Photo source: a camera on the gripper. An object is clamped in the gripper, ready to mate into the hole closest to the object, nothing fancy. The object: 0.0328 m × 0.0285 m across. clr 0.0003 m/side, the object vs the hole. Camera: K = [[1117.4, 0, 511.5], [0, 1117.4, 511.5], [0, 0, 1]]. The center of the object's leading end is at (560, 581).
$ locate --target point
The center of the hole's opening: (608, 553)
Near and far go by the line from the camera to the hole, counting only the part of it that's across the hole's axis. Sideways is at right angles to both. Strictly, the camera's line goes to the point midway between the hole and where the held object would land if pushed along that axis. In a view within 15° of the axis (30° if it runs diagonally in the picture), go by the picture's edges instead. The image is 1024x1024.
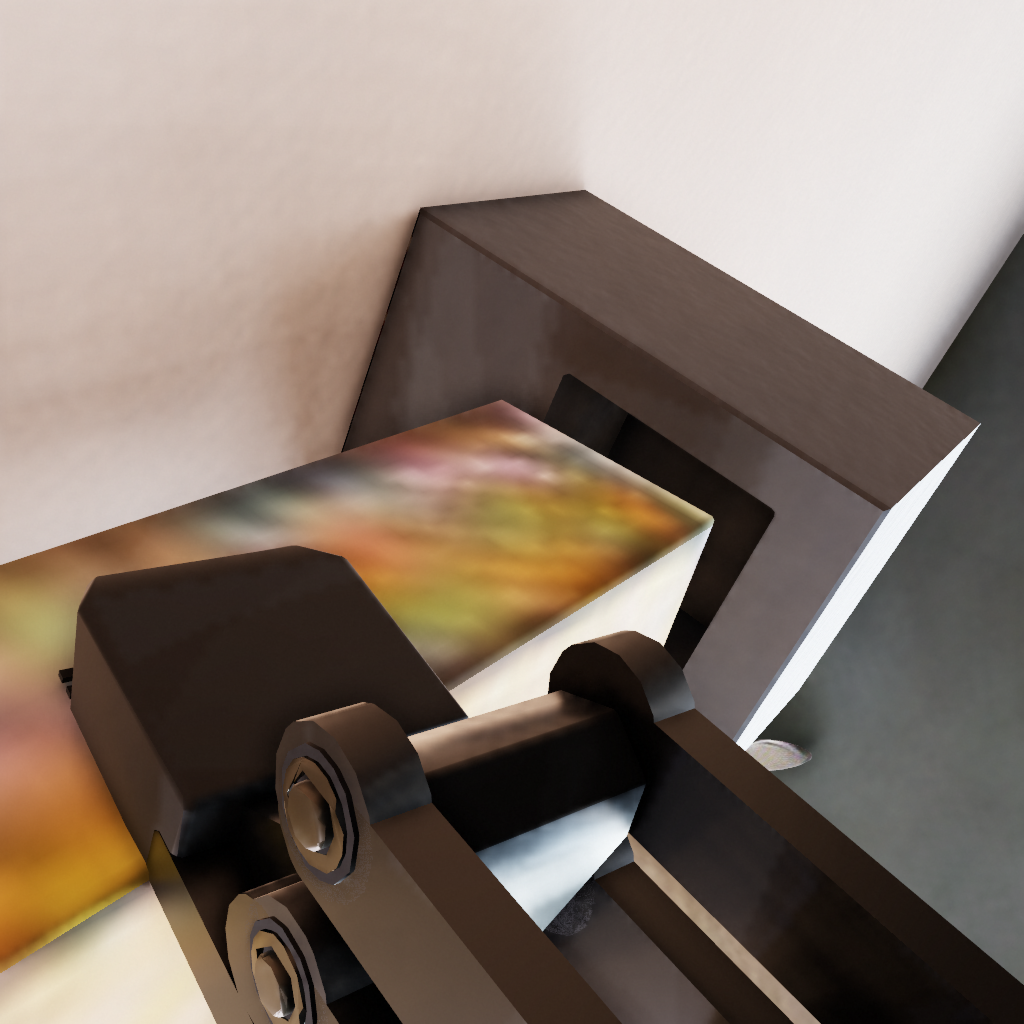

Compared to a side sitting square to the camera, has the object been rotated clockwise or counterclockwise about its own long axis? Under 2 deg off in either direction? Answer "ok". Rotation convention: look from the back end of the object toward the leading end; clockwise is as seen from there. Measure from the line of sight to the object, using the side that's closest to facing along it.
counterclockwise

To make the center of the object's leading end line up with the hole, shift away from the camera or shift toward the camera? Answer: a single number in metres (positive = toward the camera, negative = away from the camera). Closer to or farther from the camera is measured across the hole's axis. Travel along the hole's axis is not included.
+0.0006

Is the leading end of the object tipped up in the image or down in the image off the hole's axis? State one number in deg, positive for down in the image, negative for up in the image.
+1

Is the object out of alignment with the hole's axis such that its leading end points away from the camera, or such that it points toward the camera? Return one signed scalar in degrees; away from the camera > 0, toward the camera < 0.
-1

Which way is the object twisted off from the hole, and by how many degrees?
Counterclockwise, 7°

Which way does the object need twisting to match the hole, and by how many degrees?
Clockwise, 7°

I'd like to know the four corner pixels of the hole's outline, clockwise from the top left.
(565, 370), (776, 511), (649, 725), (471, 587)

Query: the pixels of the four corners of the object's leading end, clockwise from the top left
(497, 397), (717, 518), (621, 760), (434, 631)

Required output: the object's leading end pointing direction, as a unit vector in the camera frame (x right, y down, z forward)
[0.58, -0.27, 0.77]

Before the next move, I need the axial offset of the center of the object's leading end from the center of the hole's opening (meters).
0.0100 m

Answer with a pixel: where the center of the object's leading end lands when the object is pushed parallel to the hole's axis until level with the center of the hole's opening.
(604, 554)
